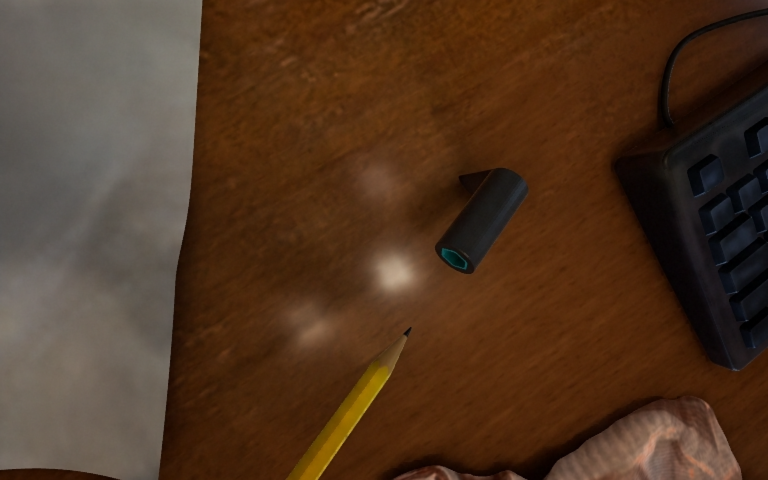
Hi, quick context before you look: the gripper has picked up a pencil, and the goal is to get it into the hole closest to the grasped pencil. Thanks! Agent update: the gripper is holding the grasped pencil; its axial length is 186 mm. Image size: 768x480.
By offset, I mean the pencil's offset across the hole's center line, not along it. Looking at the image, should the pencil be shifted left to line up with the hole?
Yes
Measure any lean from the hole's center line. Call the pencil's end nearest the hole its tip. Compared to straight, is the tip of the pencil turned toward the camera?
No
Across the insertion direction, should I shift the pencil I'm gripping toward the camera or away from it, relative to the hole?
I should shift it toward the camera.
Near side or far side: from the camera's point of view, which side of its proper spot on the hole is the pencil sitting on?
Far side
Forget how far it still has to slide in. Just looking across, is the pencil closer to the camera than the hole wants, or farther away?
farther away
